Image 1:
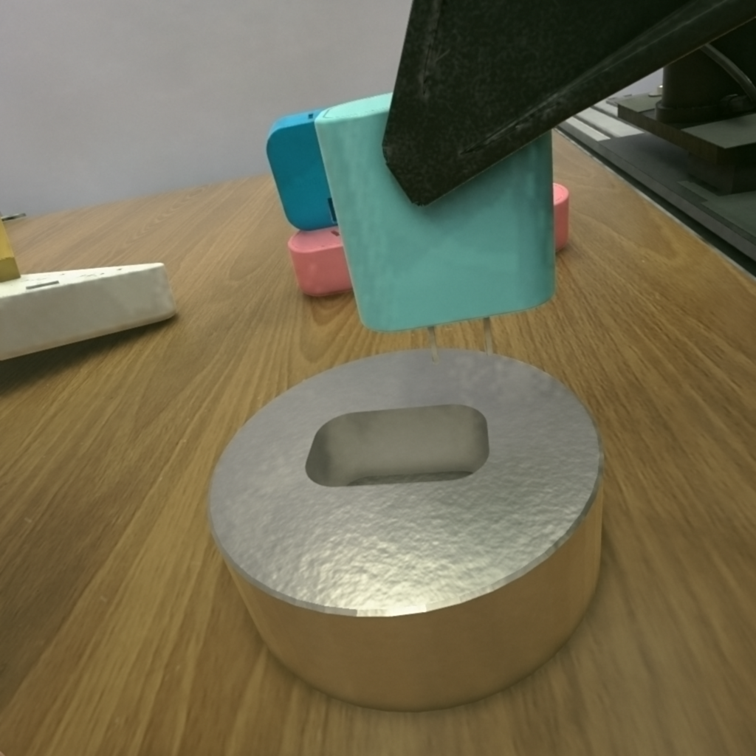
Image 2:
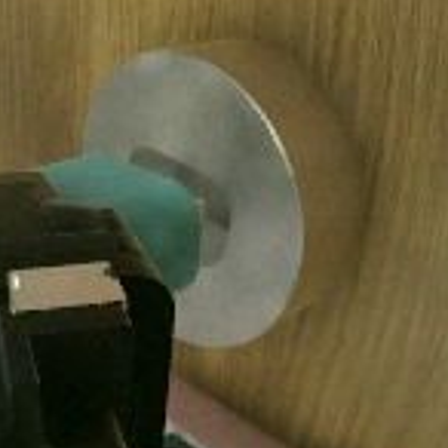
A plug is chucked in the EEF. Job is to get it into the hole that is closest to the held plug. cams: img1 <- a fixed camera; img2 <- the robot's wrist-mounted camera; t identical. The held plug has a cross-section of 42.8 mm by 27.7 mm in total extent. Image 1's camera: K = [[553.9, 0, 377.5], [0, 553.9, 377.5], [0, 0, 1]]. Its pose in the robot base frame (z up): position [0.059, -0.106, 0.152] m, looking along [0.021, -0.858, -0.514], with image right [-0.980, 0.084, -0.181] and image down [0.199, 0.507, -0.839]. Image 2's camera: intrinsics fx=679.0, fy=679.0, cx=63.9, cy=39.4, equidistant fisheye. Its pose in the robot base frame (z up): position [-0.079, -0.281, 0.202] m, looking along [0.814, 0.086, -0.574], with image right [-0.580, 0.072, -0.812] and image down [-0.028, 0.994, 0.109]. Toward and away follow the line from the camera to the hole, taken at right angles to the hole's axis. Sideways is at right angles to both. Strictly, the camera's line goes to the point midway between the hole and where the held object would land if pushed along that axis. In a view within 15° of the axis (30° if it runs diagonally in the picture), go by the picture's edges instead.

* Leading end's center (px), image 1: (461, 355)
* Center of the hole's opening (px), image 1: (396, 442)
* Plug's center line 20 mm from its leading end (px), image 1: (451, 279)
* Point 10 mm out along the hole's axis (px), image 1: (389, 409)
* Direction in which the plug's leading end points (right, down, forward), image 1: [0.19, 0.83, 0.52]
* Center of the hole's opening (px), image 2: (173, 205)
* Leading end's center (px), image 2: (185, 201)
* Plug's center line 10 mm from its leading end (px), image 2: (157, 211)
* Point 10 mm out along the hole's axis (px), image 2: (149, 214)
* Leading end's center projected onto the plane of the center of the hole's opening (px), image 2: (222, 187)
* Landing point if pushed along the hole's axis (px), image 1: (467, 404)

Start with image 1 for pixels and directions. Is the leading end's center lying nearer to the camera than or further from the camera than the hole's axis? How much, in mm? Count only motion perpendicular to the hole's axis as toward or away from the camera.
11.0 mm further

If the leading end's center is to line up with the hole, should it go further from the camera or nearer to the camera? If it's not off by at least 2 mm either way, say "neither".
Nearer

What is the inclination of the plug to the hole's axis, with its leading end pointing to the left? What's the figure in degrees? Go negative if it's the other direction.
-1

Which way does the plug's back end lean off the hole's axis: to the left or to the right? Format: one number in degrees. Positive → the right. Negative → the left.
-1

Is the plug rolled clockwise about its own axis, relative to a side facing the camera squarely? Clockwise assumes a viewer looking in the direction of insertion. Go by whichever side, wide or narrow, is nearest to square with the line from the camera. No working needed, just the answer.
No

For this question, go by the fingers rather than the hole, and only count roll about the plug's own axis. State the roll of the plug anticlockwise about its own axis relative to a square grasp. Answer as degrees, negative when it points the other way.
1

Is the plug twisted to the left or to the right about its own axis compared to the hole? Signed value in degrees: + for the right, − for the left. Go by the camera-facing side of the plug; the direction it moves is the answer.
6

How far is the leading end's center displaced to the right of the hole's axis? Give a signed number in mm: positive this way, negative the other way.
18.9
